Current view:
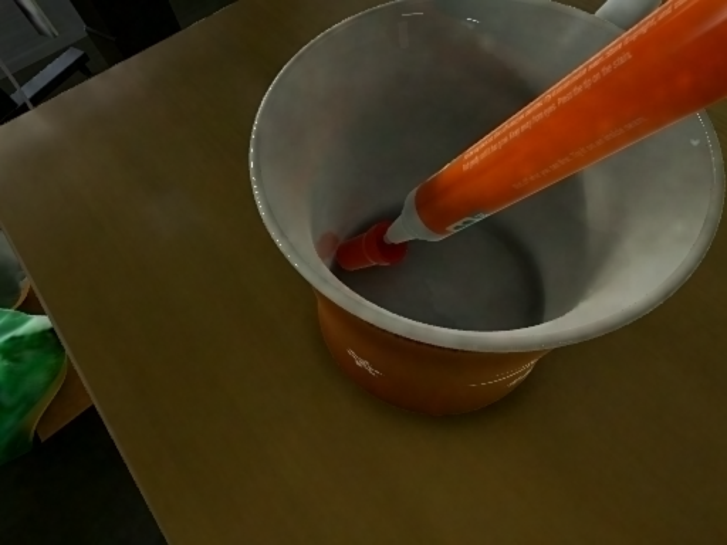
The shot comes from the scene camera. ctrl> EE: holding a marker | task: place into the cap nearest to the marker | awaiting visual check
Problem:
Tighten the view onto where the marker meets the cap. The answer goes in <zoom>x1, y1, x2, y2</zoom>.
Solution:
<zoom>350, 150, 500, 300</zoom>
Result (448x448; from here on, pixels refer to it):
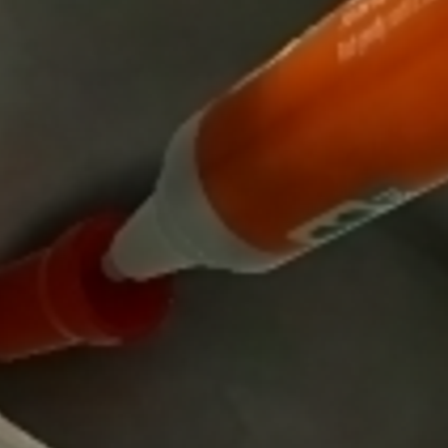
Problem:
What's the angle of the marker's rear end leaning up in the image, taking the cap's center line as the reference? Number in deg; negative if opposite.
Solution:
+8
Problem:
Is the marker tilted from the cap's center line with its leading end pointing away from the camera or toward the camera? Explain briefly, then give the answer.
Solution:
If it were straight, the marker would be seen about 40° from end-on
It's seen about 34° from end-on
Its rear end leans 40 - 34 = 6° toward the camera, so its leading end points away from the camera
Answer: Away
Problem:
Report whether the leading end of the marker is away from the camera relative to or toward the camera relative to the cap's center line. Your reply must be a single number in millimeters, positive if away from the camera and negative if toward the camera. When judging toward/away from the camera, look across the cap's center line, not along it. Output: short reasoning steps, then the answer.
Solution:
Leading end at x=112, y=267, cap at x=122, y=275
Gap along the axis ≈ 1.0 mm
Pushed straight in, it lands at x=107, y=269
Its miss has a component of 12.9 px toward the camera
Scale that way ≈ 6.54 px/mm
Offset = 12.9 / 6.54 = 2.0 mm
Answer: -2.0
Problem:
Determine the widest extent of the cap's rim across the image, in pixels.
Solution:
109 px
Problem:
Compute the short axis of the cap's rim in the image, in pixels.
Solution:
82 px
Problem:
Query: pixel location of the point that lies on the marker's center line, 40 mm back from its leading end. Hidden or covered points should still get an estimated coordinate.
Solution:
x=335, y=129
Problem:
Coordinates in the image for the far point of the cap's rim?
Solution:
x=161, y=263
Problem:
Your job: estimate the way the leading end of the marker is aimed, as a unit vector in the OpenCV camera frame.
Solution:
[-0.43, 0.23, 0.87]
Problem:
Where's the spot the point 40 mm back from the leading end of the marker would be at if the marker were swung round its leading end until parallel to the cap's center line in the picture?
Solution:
x=389, y=176
